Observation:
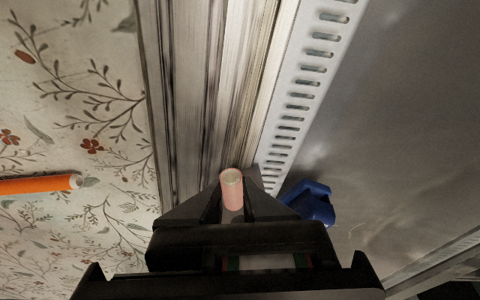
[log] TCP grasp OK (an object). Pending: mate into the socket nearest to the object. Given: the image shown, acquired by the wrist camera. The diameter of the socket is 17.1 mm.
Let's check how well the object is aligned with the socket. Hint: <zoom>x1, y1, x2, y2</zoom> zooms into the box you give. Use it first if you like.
<zoom>170, 140, 280, 250</zoom>
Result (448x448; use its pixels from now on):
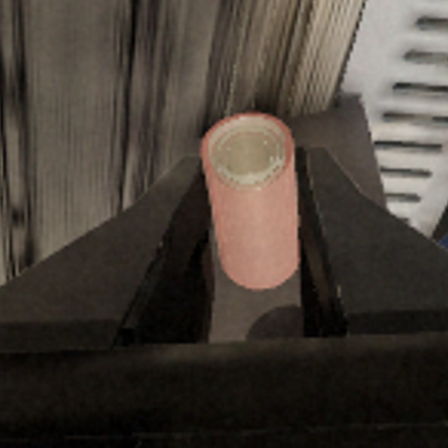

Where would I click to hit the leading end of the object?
[260, 252]

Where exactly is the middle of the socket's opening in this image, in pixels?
[287, 344]

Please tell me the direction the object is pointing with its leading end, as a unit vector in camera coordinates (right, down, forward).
[0.04, 0.63, 0.78]

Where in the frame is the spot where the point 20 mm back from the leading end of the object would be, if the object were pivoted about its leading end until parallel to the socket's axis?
[237, 190]

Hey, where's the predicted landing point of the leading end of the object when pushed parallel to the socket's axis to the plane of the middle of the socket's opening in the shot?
[283, 311]

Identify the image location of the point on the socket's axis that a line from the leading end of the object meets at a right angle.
[264, 286]

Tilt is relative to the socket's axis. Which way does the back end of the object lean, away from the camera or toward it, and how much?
Toward the camera, 7.0 degrees.

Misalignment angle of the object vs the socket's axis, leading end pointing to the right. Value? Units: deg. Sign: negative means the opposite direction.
-6.3

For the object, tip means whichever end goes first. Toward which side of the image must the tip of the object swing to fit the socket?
Right

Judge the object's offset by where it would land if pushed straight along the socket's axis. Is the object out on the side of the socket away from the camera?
Yes
